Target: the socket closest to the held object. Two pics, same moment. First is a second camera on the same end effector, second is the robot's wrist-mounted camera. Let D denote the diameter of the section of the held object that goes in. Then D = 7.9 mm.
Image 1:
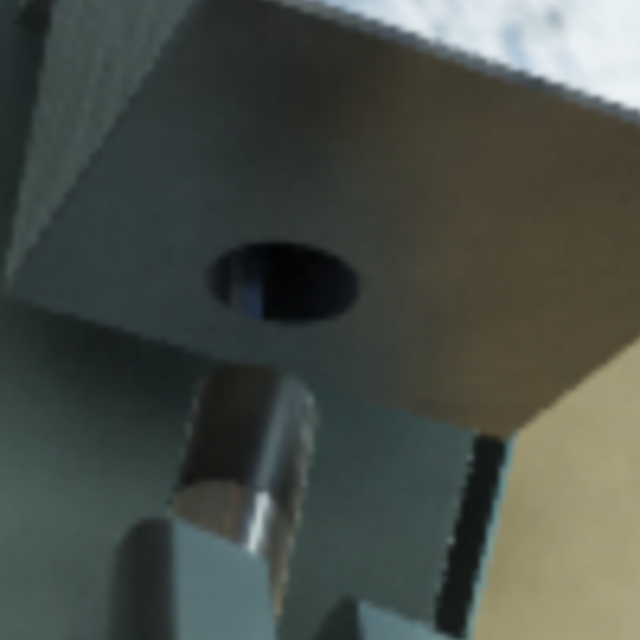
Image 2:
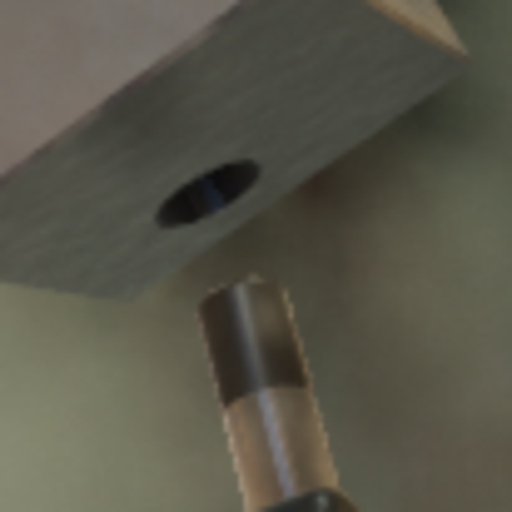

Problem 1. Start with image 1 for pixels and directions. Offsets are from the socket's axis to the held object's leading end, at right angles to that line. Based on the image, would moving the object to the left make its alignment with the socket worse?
Yes
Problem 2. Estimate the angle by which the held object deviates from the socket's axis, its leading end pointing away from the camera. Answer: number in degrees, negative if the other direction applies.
+13
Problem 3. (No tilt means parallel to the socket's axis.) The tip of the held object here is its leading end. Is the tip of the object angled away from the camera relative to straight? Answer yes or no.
yes
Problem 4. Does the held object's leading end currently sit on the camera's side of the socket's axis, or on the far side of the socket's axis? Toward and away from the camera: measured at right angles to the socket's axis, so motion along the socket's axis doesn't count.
Camera's side
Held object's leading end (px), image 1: (258, 394)
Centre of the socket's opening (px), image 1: (283, 284)
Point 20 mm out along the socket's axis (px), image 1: (262, 559)
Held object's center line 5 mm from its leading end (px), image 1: (245, 453)
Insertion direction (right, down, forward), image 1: [0.11, -0.80, 0.59]
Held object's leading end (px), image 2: (238, 292)
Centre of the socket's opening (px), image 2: (208, 194)
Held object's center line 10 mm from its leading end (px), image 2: (267, 400)
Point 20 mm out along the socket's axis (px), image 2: (315, 391)
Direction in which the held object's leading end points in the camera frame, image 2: [-0.24, -0.84, 0.48]
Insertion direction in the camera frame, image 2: [-0.46, -0.80, 0.39]
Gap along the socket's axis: 9.3 mm
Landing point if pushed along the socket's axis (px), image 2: (190, 202)
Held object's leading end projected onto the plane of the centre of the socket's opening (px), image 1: (268, 271)
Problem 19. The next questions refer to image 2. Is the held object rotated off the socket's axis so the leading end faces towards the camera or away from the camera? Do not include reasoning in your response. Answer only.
Away
